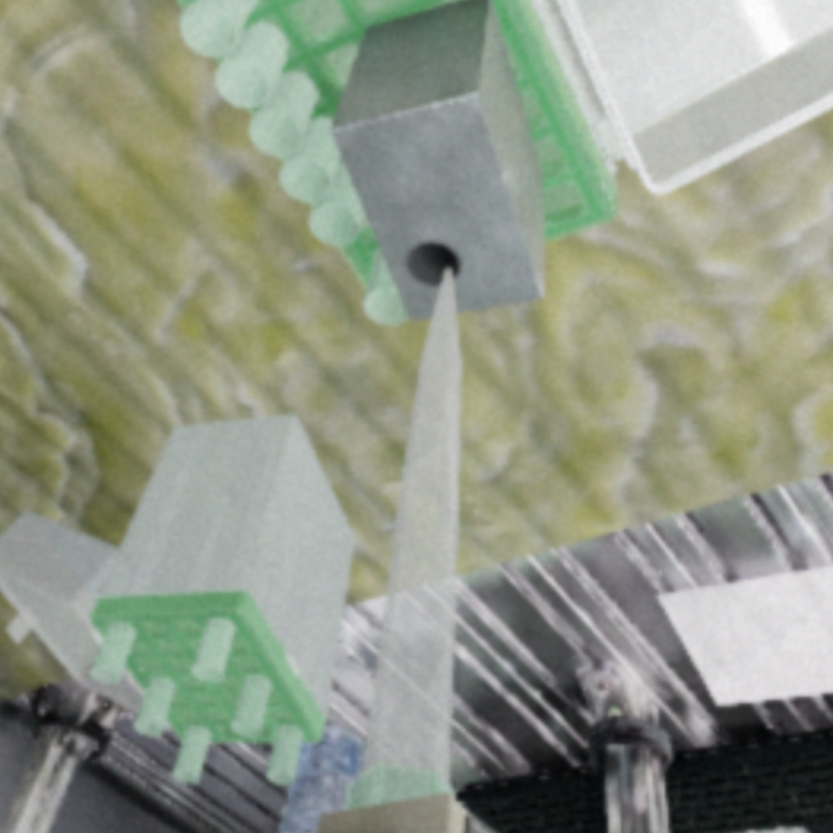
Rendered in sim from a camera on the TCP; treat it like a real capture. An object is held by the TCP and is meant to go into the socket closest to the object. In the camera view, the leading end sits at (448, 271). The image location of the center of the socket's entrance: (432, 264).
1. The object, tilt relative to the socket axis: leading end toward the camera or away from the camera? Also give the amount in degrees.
away, 6°

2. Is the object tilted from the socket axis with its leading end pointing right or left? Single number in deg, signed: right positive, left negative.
-1
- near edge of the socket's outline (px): (435, 243)
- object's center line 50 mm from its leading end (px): (437, 403)
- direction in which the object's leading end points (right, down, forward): [0.12, -0.50, 0.86]
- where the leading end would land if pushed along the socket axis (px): (449, 265)
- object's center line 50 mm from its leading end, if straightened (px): (429, 423)
